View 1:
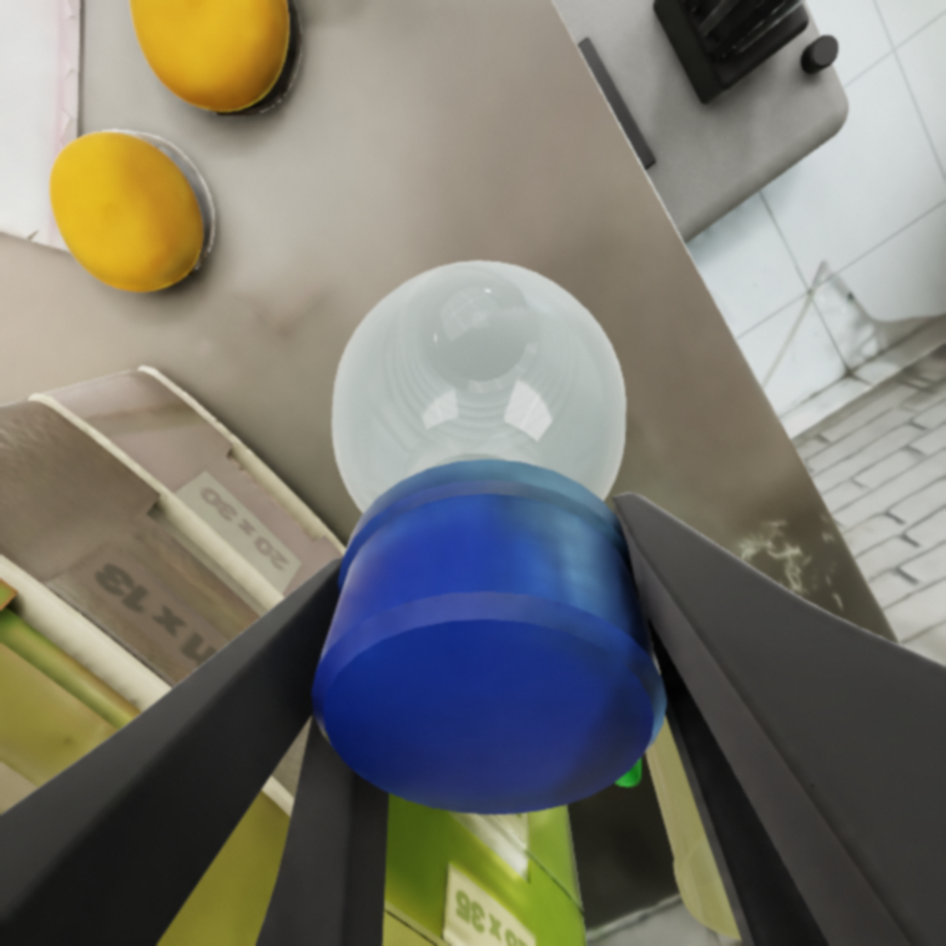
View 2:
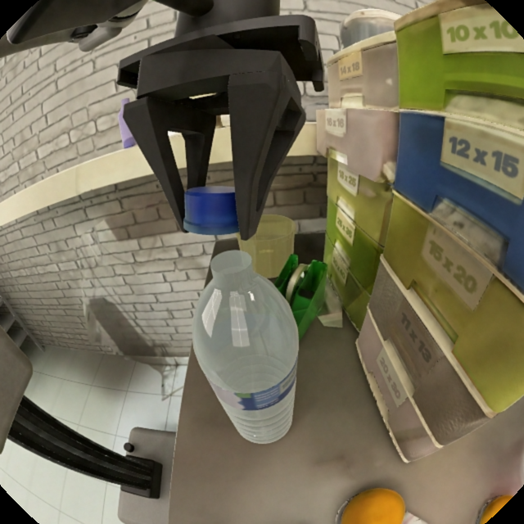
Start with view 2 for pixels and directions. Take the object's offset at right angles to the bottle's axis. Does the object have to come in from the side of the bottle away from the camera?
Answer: No
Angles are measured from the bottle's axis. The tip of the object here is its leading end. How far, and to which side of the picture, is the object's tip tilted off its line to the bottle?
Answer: 9° to the left
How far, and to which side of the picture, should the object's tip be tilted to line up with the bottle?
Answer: 9° to the right
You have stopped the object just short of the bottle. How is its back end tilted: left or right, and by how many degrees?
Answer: Right, 9°
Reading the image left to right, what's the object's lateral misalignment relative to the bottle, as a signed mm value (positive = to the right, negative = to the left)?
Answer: -5.0 mm
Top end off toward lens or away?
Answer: away
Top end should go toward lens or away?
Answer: toward
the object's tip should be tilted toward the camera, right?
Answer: no
